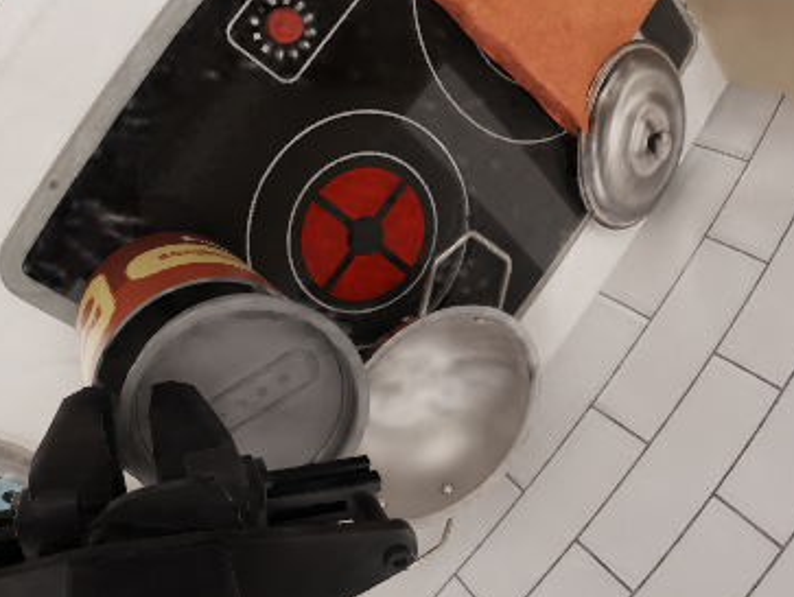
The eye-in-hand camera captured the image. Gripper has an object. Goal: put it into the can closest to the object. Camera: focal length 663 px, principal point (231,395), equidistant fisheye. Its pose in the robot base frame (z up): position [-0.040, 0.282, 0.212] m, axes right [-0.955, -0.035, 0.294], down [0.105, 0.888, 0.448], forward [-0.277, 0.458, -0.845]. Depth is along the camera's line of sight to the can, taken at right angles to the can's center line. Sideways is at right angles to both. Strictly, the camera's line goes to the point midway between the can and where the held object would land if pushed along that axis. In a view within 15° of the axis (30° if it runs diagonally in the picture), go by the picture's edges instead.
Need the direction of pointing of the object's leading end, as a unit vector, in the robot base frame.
[-0.13, 0.00, -0.99]
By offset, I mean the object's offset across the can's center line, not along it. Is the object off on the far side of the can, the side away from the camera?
Yes
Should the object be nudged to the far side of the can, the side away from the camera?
No
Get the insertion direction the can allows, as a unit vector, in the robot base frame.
[0.00, 0.00, -1.00]
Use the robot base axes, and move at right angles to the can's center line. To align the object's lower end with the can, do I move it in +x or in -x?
+x
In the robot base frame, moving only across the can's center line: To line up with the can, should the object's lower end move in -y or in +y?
-y
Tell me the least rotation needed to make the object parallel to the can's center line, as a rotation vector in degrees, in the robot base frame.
[0, -7, 0]
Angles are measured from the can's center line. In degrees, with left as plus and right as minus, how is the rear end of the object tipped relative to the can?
+6.3°
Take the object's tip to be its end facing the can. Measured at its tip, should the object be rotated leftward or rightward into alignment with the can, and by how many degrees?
Leftward, 6.3°
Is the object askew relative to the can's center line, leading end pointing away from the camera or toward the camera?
away
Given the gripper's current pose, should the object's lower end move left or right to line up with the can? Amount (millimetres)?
5.4 mm left
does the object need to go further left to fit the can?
yes
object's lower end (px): (240,402)
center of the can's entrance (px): (210,392)
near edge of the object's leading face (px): (183,309)
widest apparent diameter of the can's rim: 230 px
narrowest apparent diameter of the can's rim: 197 px
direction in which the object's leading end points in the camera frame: [-0.17, -0.46, 0.87]
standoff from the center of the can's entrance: 5.4 mm
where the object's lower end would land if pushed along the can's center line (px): (234,393)
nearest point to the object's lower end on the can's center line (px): (216,401)
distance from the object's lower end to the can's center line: 7.0 mm
